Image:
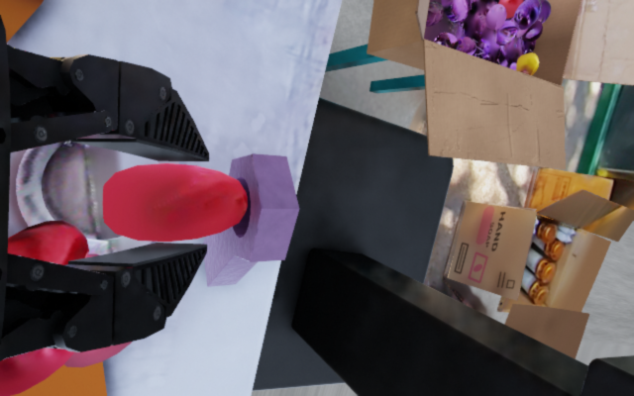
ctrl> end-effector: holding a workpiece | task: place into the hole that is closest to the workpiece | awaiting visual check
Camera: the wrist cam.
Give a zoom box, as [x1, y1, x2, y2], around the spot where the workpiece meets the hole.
[30, 20, 330, 320]
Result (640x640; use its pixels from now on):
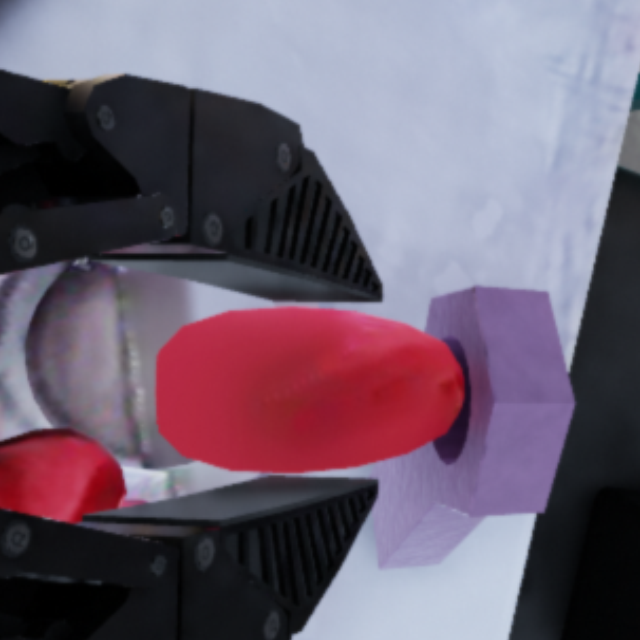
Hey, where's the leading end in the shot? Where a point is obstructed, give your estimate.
[461, 388]
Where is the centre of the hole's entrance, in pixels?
[448, 399]
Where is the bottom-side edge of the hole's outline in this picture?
[447, 465]
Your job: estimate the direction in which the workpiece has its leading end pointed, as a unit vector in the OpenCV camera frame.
[0.91, 0.00, 0.41]
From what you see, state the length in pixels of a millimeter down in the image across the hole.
3.7
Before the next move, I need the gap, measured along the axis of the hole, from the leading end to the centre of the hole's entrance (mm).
1.6 mm
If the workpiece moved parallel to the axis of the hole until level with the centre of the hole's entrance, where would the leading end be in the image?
[467, 388]
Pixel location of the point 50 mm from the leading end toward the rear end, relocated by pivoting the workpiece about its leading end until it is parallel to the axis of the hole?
[246, 385]
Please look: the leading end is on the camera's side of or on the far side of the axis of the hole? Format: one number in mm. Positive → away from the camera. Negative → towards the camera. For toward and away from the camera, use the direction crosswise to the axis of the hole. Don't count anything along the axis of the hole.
-14.6
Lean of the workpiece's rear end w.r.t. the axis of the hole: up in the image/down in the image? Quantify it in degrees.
down, 1°
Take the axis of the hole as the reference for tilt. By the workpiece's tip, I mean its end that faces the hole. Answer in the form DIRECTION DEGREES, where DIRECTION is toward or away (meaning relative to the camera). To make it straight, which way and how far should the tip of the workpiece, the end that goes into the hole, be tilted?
away 6
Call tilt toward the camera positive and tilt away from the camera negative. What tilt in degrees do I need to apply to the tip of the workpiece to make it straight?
-6°
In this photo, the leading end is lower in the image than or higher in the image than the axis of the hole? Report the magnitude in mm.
higher, 3.0 mm
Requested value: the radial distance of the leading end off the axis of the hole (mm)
14.9 mm
